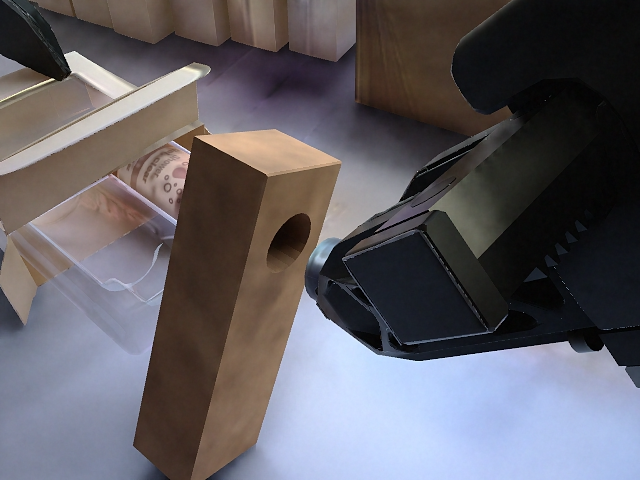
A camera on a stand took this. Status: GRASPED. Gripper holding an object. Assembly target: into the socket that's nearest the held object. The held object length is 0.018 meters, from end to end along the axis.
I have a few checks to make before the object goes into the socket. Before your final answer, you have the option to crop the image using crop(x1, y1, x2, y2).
crop(240, 160, 380, 300)
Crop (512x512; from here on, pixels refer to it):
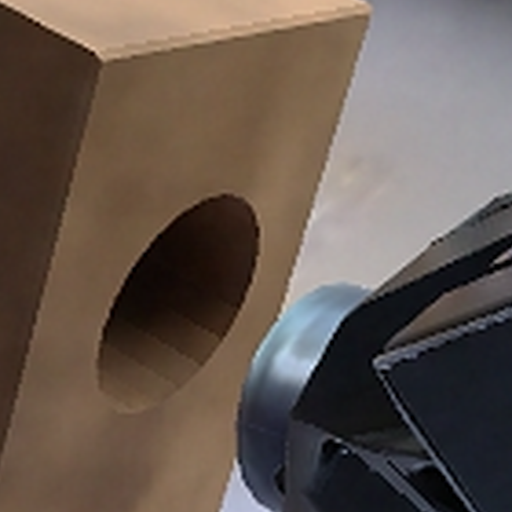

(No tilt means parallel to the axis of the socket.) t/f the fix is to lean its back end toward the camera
false

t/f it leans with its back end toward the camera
true

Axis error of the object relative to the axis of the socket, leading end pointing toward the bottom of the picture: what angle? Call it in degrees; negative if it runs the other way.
11

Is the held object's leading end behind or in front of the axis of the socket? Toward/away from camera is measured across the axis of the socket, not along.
behind

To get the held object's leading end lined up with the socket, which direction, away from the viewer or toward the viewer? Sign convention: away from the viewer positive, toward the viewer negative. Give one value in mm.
-2.2

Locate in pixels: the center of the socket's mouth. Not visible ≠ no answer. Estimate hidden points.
[180, 304]

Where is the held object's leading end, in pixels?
[317, 398]

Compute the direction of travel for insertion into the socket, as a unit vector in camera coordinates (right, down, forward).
[-0.78, -0.44, 0.44]

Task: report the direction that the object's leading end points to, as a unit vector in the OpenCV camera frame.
[-0.76, -0.21, 0.62]

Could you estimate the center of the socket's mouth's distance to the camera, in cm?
16.4 cm

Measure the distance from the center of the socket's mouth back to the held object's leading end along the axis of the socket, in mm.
12.1

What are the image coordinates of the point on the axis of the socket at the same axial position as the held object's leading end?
[312, 381]
